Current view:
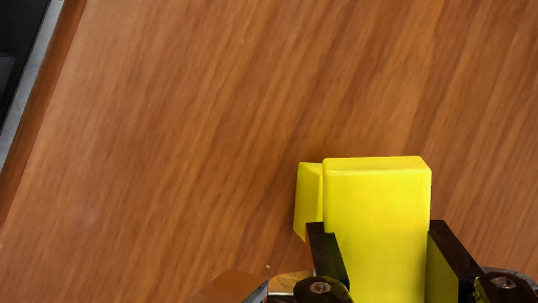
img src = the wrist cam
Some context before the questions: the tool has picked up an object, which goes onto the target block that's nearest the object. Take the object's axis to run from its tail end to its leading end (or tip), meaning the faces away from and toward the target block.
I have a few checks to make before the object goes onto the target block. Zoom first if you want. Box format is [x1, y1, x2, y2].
[240, 53, 490, 303]
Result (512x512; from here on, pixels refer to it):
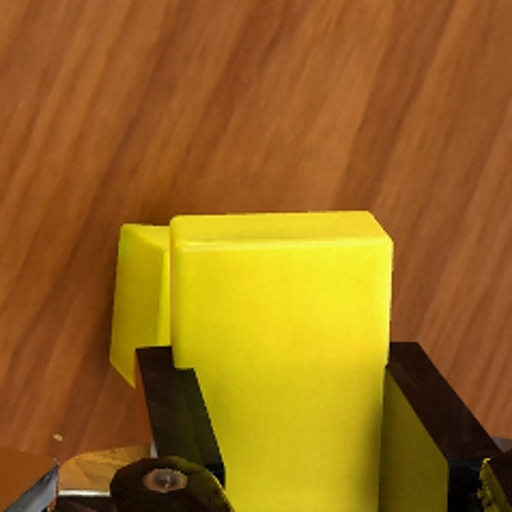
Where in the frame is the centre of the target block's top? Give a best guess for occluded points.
(234, 334)
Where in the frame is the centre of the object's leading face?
(266, 408)
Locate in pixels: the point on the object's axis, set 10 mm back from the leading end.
(279, 437)
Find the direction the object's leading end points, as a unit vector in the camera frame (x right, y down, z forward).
[-0.01, -0.24, 0.97]
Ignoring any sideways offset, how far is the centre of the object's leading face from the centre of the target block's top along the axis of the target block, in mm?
35.7 mm
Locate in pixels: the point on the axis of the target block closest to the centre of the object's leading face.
(318, 393)
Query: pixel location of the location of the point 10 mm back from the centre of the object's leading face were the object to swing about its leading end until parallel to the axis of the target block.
(293, 430)
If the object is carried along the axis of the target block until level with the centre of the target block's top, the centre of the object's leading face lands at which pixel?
(190, 346)
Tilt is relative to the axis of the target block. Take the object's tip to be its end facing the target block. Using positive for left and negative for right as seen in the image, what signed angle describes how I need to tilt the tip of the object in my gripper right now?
12°
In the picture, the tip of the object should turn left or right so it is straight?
left
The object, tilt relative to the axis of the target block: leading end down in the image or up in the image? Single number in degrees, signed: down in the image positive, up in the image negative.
-6
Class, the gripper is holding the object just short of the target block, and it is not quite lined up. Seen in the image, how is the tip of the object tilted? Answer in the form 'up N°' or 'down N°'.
up 6°
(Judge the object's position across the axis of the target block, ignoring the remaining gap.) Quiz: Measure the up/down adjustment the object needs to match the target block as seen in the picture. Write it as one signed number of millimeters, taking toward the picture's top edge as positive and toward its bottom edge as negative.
+1.8 mm
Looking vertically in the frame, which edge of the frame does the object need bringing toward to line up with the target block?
The top edge
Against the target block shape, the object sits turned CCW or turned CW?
CCW
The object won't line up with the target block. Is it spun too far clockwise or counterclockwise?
It's spun 8° too far counterclockwise.
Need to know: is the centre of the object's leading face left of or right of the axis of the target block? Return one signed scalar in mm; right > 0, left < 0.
-8.2
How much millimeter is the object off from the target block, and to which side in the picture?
8.2 mm to the left
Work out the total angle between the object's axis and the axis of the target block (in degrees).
13°
